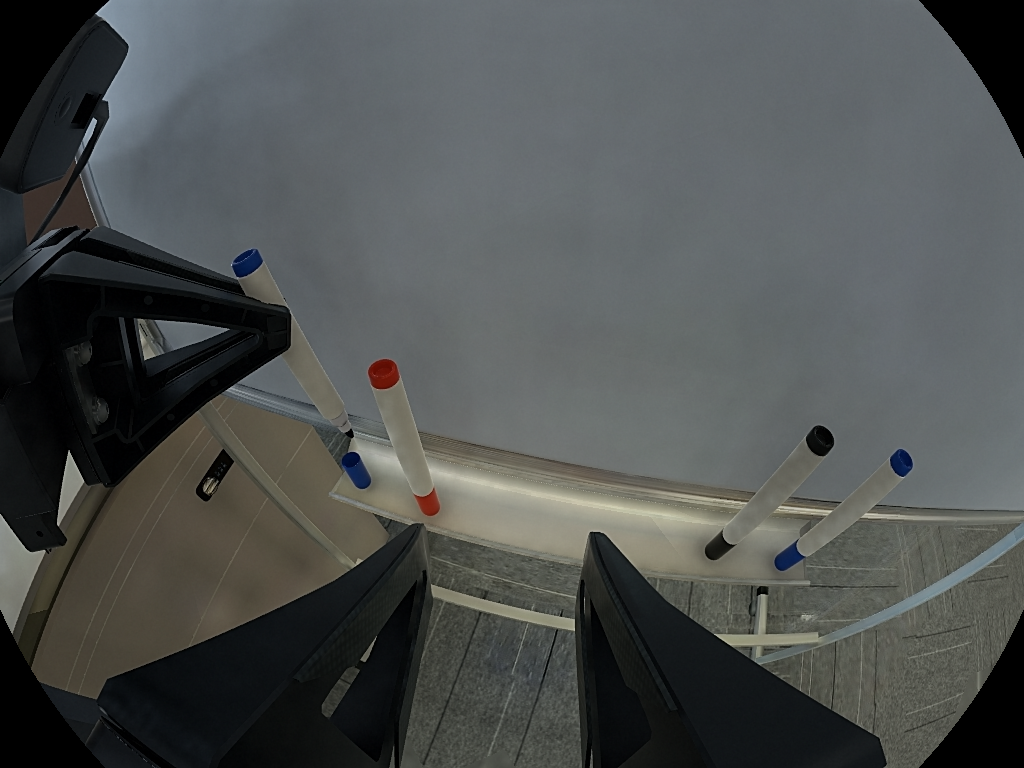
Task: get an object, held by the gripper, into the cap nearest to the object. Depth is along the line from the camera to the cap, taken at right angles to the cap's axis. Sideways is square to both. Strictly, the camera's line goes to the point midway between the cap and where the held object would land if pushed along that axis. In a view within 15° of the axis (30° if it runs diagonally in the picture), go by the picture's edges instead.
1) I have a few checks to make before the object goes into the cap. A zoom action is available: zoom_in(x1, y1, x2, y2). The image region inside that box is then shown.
zoom_in(290, 390, 410, 510)
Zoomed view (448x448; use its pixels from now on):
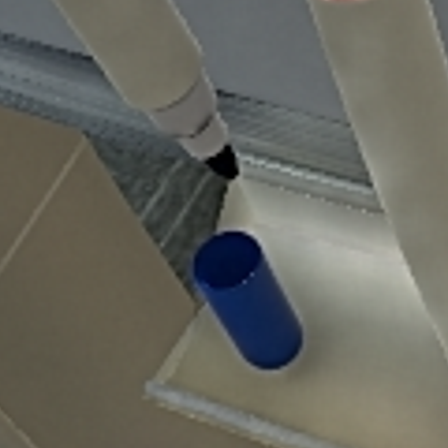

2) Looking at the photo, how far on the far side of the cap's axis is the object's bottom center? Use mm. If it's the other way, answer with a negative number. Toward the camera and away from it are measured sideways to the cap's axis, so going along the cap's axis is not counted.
-7.4

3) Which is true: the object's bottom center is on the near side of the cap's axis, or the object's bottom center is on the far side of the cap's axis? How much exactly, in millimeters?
Near side, 7.4 mm

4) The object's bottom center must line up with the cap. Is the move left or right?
Left

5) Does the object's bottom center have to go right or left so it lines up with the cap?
Left

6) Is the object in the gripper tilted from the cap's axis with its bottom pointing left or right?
Right

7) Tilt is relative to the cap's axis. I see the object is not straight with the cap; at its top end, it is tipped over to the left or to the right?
It is tipped to the left.

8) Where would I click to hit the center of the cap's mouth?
[226, 261]

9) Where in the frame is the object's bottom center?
[233, 176]

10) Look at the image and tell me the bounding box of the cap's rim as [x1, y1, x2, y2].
[196, 234, 256, 288]

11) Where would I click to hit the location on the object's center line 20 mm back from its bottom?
[163, 75]

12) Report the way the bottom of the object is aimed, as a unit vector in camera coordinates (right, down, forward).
[0.11, 0.67, 0.74]

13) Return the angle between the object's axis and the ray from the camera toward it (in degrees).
44°

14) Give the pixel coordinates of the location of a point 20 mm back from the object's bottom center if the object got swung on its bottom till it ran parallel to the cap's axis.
[178, 72]

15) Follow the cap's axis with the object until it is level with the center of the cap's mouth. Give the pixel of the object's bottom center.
[287, 274]
